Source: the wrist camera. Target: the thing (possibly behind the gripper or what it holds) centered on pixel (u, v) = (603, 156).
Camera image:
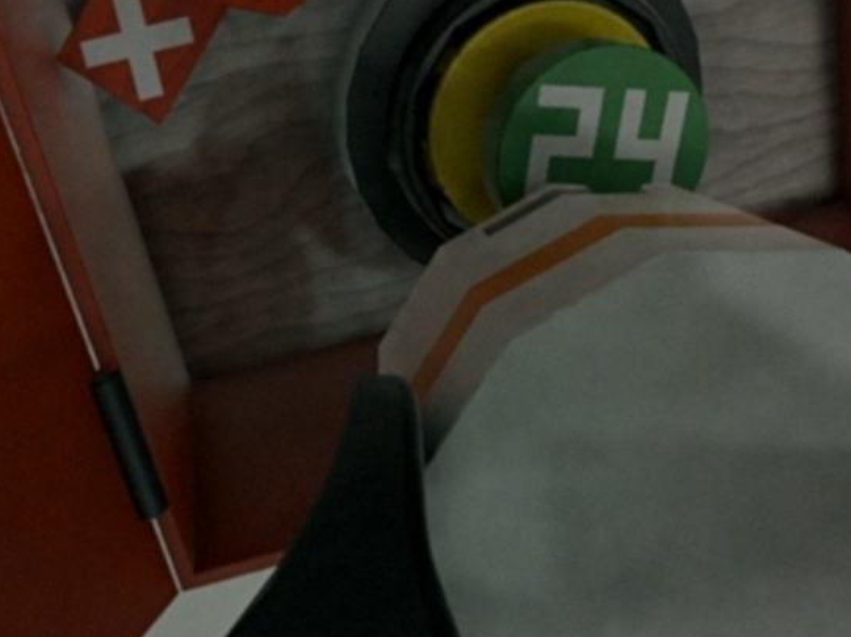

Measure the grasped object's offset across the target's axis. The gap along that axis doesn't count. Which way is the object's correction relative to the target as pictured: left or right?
Right
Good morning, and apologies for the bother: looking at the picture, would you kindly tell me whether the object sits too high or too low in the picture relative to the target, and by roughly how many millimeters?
Too low, by 31.2 mm
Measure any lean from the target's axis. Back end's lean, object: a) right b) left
b
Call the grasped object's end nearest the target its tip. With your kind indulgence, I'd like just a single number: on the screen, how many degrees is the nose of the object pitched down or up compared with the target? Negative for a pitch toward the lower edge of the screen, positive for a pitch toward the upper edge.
-5.4°
